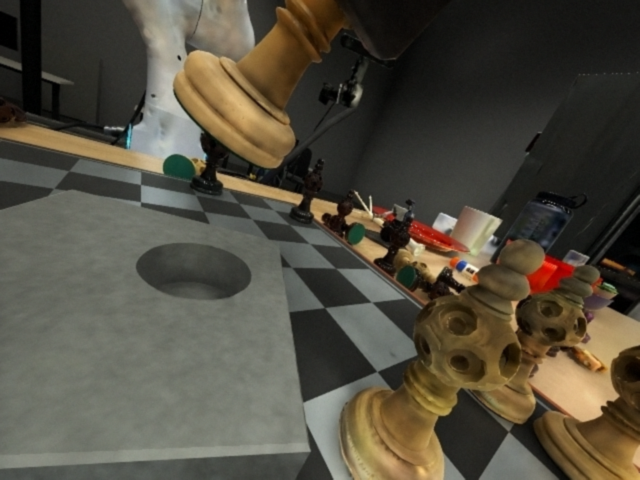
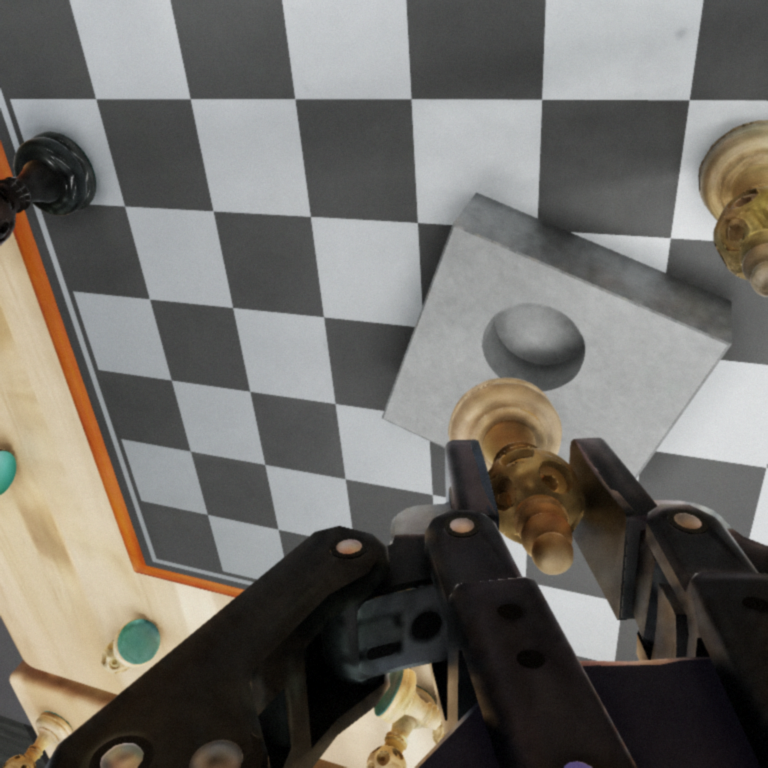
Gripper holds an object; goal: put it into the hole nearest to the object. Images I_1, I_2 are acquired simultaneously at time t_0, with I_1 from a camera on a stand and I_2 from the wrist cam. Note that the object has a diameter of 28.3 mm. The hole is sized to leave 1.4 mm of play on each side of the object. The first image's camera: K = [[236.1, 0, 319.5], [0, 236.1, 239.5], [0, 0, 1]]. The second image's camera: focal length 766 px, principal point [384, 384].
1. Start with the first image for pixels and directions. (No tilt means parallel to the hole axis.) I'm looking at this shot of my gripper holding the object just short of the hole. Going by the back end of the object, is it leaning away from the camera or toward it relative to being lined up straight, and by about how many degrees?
Toward the camera, 16°

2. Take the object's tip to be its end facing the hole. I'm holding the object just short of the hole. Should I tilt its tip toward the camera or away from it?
Toward the camera.

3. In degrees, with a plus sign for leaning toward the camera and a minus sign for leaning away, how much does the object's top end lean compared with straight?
+16°

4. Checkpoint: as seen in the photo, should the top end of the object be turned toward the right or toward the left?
left

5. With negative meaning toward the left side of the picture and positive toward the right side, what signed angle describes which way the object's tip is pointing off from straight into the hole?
-19°
